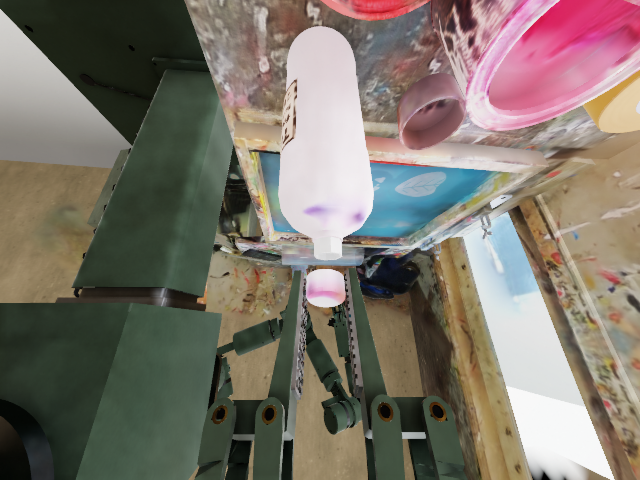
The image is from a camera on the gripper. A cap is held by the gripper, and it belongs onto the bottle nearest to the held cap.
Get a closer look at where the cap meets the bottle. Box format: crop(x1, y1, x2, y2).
crop(260, 220, 360, 320)
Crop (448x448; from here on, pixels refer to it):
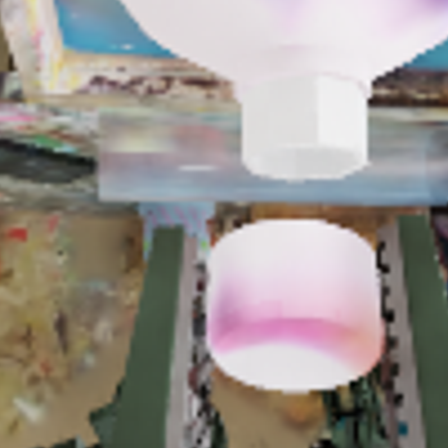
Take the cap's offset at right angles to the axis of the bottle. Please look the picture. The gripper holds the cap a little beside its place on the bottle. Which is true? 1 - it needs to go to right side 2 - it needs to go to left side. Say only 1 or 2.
1
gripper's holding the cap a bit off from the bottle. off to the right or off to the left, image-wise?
to the left
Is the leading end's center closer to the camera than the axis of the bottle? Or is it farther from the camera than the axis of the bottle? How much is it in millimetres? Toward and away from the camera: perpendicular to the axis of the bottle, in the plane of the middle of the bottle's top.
Unclear from this view: probably between 14 mm closer and 2 mm closer. A closer look or another angle would help.
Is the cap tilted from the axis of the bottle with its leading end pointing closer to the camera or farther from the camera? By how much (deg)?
farther, 21°
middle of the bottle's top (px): x=305, y=162
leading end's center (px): x=293, y=266
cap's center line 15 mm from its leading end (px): x=295, y=351
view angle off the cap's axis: 58°
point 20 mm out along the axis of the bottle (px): x=307, y=276
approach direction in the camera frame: [-0.01, -0.93, 0.37]
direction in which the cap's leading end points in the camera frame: [0.00, -0.73, 0.69]
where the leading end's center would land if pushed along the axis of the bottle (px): x=291, y=153
